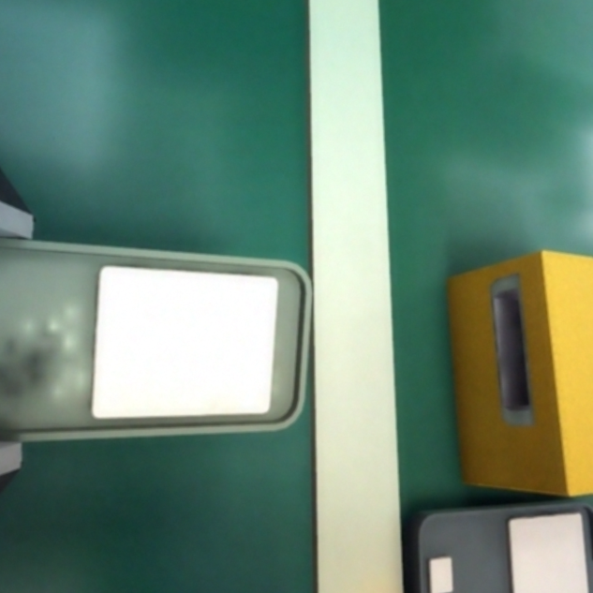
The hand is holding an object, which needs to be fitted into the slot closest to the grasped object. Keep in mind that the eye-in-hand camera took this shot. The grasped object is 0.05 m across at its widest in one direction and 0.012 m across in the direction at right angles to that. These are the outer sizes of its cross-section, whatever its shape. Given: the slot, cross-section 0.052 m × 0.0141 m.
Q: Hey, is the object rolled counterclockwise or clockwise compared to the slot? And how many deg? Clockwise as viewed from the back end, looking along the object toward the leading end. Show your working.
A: Across its leading end, its midline runs from x=296, y=411 to x=305, y=277
Matched to the slot, that would run from x=302, y=412 to x=298, y=278
So it's rolled about 14° clockwise
=> Clockwise, 14°

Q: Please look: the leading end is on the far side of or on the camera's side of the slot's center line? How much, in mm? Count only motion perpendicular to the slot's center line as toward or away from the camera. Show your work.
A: Leading end at x=300, y=344, slot at x=510, y=349
Gap along the axis ≈ 118.0 mm
Pushed straight in, it lands at x=559, y=351
Its miss has a component of 48.4 px towards the camera
Scale that way ≈ 1.98 px/mm
Offset = 48.4 / 1.98 = 24.4 mm
=> Camera's side, 24.4 mm

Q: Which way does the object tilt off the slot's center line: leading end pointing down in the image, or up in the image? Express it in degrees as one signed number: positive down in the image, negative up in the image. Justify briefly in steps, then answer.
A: Leading end at x=300, y=344
50 mm back along its center line: x=134, y=340
If it were straight, that would be at x=138, y=339
The difference has a component of 1.6 px down in the image
At about 3.71 px/mm, that's 1.6 / 3.71 = 0.4 mm
Its back end leans asin(0.4 / 50) = 0° that way
=> 0

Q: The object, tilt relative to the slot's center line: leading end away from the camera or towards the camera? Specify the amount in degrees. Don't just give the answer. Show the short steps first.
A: If it were straight, the object would be seen about 61° from end-on
It's seen about 65° from end-on
Its back end leans 65 - 61 = 4° away from the camera, so its leading end points towards the camera
=> Towards, 4°

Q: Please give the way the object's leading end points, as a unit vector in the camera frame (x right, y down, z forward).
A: [0.91, 0.05, 0.41]

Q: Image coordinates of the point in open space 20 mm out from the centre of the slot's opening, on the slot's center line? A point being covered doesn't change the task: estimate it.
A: x=476, y=348

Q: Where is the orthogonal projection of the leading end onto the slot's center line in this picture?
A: x=265, y=342
